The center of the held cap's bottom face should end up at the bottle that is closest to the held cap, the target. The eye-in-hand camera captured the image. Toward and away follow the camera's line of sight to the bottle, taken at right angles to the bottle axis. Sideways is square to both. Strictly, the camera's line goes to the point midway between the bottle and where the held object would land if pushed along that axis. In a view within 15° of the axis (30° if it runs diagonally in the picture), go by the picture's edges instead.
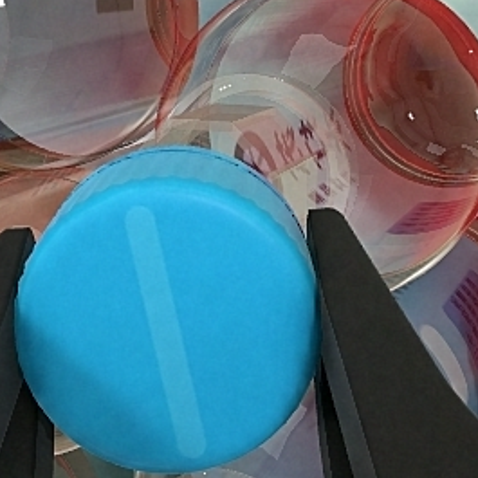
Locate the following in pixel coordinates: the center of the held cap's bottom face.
(176, 279)
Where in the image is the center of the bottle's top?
(199, 201)
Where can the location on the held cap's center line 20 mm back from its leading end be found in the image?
(166, 333)
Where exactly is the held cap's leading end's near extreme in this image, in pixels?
(291, 207)
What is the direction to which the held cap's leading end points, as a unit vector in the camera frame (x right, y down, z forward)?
[0.04, -0.23, 0.97]
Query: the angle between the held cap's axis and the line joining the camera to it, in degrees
15°
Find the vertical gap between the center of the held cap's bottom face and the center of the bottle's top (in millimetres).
31 mm
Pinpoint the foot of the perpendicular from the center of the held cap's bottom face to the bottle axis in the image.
(89, 255)
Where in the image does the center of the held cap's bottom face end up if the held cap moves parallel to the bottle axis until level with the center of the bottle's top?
(272, 220)
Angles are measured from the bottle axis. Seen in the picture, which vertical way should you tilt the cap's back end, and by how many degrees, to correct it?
Up, 10°
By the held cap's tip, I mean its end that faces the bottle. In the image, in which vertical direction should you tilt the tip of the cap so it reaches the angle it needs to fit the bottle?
Down
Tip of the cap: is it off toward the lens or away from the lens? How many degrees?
Away from the lens, 20°
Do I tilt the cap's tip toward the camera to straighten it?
Yes.
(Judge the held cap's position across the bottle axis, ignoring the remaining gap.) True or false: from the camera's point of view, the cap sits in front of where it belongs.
True
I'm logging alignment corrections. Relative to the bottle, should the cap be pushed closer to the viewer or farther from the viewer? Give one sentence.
It should be pushed farther from the viewer.
